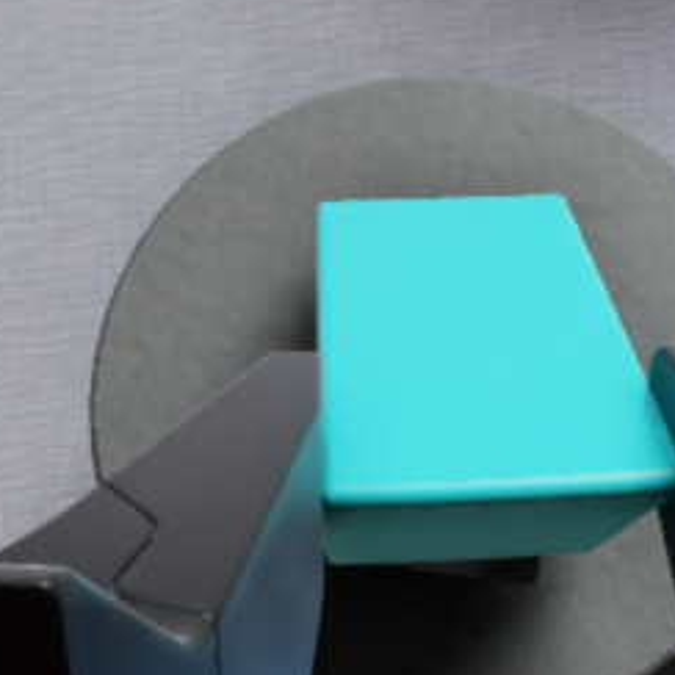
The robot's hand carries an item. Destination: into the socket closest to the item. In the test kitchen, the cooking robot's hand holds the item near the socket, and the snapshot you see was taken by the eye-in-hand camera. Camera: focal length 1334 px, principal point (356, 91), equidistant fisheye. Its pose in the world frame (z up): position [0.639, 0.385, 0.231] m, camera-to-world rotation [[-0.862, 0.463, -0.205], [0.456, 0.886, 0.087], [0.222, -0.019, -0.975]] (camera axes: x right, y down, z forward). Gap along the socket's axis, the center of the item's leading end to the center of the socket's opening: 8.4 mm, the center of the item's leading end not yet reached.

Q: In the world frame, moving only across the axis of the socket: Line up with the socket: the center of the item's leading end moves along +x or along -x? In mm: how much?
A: +x, 1.3 mm
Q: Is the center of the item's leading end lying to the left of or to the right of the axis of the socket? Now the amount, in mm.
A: right, 1.9 mm
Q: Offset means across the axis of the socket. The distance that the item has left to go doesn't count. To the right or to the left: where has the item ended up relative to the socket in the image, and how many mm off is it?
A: To the right, 1.9 mm
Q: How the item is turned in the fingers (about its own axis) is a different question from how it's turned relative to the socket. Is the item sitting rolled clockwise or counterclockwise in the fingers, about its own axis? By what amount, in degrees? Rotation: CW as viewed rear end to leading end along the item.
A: counterclockwise, 1°
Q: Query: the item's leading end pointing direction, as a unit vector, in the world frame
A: [0.04, 0.48, -0.88]
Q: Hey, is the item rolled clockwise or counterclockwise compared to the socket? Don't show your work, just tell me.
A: counterclockwise
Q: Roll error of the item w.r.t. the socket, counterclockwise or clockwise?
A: counterclockwise
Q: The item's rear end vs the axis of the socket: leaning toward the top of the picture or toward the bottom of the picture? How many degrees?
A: up, 1°
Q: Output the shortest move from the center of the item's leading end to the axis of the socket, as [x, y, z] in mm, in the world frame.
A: [1.3, -1.3, -0.8]
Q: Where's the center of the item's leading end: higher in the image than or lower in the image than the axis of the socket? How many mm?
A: lower, 0.6 mm
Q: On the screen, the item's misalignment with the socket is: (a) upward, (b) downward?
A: (b) downward
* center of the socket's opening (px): (435, 389)
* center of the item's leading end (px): (451, 375)
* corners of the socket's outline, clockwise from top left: (342, 206), (581, 236), (536, 585), (278, 547)
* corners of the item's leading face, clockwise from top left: (316, 206), (563, 199), (596, 552), (325, 566)
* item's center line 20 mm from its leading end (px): (467, 320)
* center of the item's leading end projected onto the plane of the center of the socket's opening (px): (452, 394)
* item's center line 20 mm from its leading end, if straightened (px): (449, 322)
